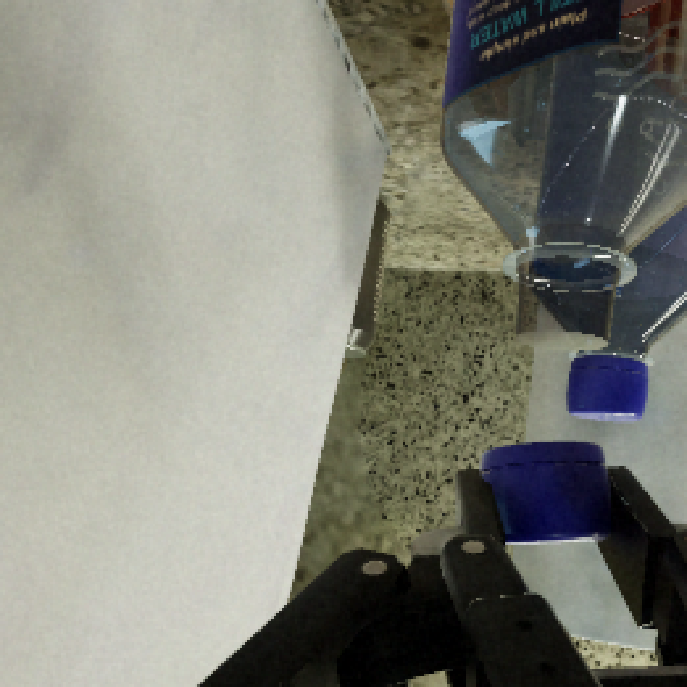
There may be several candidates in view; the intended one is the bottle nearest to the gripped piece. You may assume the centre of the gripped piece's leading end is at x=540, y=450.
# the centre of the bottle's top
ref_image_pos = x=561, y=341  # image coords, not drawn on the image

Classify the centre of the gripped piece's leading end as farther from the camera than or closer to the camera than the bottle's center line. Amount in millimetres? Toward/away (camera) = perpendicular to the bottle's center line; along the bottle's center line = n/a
Unclear from this view: probably between 9.0 mm closer and 4.0 mm farther. I'd look again from closer, or from another side.

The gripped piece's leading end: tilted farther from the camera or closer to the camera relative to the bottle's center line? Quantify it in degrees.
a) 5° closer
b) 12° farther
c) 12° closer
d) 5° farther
d

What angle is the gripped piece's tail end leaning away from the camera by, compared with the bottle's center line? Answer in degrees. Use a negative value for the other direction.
-5

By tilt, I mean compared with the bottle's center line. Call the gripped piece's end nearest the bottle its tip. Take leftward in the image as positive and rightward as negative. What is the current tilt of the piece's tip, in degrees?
10°

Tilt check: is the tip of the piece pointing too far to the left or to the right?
left
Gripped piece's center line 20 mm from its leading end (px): x=547, y=534
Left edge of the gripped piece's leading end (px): x=480, y=454
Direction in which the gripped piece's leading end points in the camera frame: [-0.04, -0.98, 0.19]
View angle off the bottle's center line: 77°
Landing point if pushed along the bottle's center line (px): x=551, y=337
